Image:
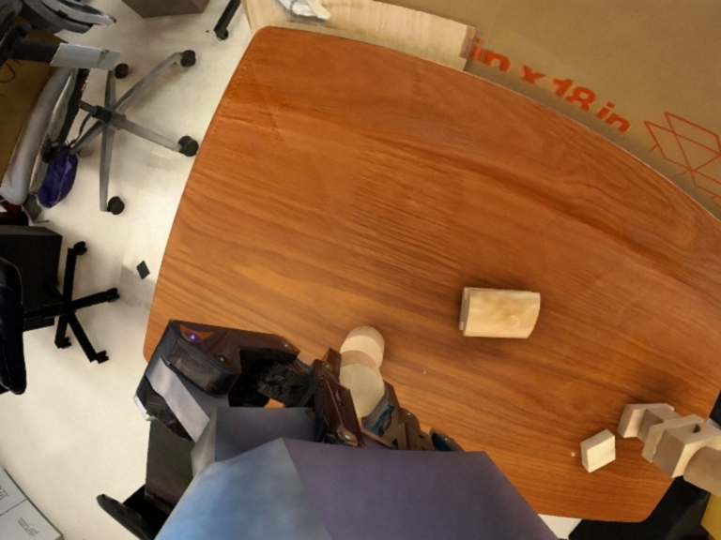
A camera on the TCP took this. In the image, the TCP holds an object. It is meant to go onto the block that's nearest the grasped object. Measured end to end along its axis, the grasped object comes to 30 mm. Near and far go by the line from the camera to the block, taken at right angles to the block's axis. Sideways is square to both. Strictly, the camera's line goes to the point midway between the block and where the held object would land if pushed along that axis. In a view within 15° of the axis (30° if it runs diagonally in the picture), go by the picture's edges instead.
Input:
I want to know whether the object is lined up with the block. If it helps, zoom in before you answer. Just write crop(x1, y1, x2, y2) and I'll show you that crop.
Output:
crop(300, 300, 400, 400)
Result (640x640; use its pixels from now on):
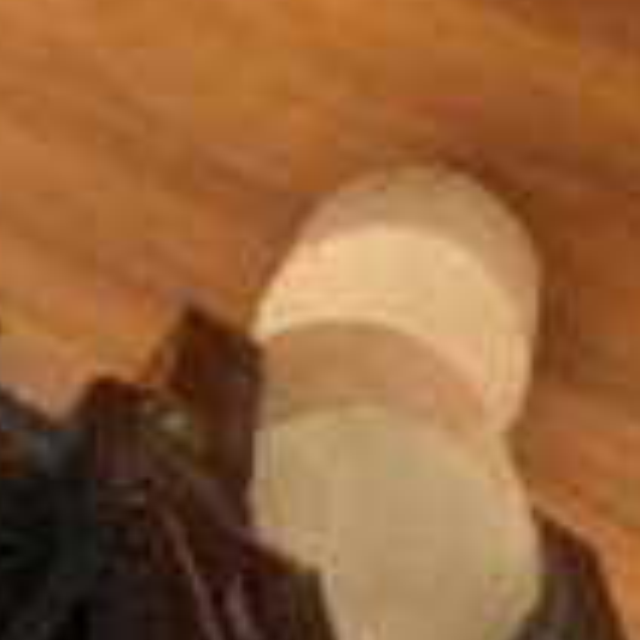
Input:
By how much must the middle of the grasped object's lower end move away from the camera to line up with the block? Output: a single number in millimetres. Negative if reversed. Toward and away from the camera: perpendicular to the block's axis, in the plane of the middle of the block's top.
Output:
-0.2
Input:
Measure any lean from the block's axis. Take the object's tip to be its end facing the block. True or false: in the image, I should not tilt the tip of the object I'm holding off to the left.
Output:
True
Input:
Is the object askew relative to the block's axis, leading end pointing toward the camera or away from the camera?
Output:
away
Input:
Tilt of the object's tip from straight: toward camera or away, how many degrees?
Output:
Away, 6°
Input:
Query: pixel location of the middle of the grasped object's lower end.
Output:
(339, 474)
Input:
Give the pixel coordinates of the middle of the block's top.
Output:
(389, 358)
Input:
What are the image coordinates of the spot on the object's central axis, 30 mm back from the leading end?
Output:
(348, 589)
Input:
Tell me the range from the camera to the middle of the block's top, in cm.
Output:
22.7 cm
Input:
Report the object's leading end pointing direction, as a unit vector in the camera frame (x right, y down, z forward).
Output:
[-0.04, 0.01, 1.00]
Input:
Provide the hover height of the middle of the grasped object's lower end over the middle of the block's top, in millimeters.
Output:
35.6 mm
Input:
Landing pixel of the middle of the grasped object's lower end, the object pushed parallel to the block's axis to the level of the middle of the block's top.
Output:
(385, 358)
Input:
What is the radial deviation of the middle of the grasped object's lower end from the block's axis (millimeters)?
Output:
0.4 mm
